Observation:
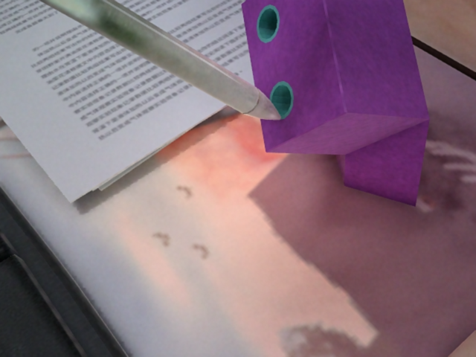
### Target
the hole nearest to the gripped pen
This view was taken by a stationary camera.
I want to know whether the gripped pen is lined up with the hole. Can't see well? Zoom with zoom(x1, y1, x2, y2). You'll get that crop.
zoom(210, 50, 380, 220)
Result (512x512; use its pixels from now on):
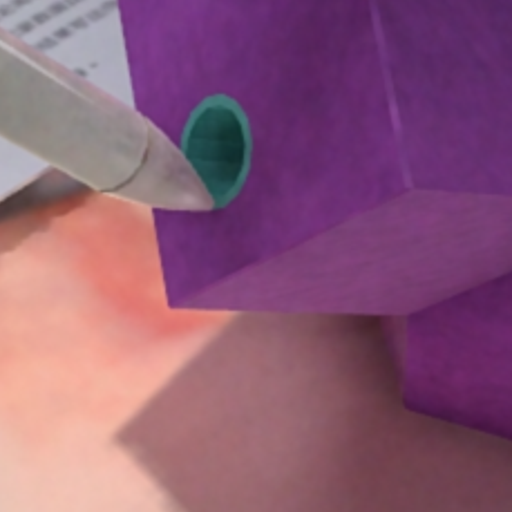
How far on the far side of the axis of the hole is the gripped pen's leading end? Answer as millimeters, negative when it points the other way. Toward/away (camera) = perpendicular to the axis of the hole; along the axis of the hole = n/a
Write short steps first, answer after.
Leading end at (209, 205), hole at (214, 152)
Gap along the axis ≈ 5.4 mm
Pushed straight in, it lands at (243, 207)
Its miss has a component of 33.7 px closer to the camera
Scale that way ≈ 5.11 px/mm
Offset = 33.7 / 5.11 = 6.6 mm
Final answer: -6.6
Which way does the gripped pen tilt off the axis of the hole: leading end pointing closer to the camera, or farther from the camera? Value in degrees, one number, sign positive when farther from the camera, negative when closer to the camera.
+10
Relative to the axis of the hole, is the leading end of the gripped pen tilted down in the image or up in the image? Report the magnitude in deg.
18° down
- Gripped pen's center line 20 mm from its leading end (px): (103, 142)
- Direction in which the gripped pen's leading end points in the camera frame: [0.65, 0.29, 0.71]
